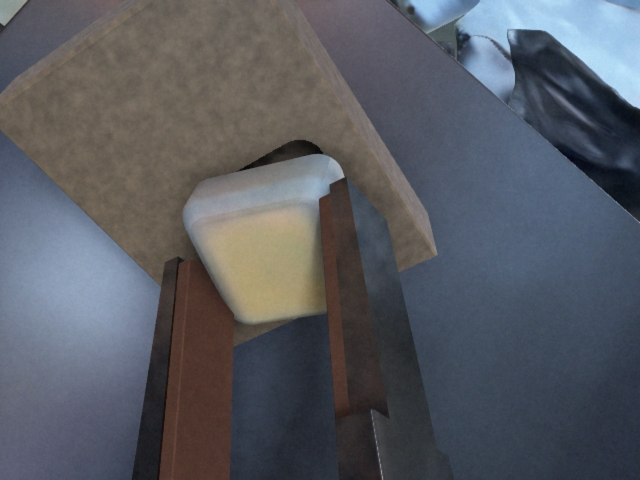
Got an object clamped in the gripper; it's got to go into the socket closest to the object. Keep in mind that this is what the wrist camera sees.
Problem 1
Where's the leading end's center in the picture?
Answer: [285, 230]
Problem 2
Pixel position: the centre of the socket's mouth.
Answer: [284, 227]
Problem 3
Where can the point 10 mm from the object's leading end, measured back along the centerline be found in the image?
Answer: [277, 257]
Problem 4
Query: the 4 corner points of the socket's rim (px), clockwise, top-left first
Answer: [174, 205], [307, 131], [388, 247], [264, 305]
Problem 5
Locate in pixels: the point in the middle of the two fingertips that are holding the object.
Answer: [273, 245]
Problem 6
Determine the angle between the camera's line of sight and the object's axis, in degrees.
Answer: 36°
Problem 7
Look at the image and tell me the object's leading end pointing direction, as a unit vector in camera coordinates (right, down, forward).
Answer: [0.14, -0.57, 0.81]
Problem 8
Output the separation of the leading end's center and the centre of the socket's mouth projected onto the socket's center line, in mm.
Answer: 4 mm
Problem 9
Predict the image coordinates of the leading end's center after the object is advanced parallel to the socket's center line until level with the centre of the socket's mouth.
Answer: [286, 220]
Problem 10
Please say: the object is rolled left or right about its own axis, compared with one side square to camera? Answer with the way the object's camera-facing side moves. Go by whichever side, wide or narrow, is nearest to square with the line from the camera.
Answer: left
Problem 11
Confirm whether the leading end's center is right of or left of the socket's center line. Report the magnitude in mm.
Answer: 0 mm
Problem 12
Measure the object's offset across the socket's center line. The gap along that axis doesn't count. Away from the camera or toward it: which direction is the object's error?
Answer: Toward the camera.
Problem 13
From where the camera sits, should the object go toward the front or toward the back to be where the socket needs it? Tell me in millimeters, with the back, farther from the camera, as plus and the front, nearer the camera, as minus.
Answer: +2 mm
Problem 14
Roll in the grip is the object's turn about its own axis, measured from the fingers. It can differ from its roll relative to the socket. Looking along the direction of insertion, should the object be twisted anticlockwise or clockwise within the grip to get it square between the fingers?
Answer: anticlockwise
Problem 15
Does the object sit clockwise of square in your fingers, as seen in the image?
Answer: Yes
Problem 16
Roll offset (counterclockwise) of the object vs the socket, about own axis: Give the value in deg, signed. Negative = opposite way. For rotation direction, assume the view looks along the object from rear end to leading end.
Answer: -14
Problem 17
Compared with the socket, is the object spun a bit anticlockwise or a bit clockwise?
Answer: clockwise
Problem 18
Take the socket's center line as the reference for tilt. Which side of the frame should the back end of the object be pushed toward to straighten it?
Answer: Right
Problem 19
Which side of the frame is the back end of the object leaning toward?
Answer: Left
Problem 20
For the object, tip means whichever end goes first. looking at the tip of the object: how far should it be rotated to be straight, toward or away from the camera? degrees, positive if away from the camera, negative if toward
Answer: -2°
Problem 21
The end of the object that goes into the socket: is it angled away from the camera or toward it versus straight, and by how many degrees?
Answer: Away from the camera, 2°
